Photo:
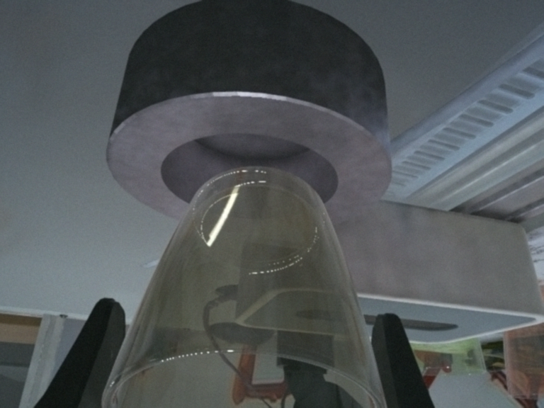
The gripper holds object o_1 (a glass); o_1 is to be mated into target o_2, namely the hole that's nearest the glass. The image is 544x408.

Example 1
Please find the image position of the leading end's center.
(257, 220)
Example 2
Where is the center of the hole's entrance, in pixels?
(249, 183)
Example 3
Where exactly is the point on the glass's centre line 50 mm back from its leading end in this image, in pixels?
(250, 329)
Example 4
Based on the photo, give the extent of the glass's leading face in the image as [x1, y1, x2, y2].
[189, 164, 326, 266]
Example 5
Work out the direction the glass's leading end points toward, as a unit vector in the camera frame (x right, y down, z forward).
[0.02, -0.65, 0.76]
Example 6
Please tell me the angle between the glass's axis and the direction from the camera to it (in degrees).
43°
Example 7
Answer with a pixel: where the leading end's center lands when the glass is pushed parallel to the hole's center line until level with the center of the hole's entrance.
(259, 189)
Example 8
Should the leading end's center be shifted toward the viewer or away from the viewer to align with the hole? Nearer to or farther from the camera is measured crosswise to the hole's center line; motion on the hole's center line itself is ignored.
toward
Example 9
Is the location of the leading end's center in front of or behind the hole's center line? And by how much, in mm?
behind, 4.3 mm
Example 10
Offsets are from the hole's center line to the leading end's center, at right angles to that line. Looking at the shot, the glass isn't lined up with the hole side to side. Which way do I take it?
Left
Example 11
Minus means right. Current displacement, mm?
-4.1 mm
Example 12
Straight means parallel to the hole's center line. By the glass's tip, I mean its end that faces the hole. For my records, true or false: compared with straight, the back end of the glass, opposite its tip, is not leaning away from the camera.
True
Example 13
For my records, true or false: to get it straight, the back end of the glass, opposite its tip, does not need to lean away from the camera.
False
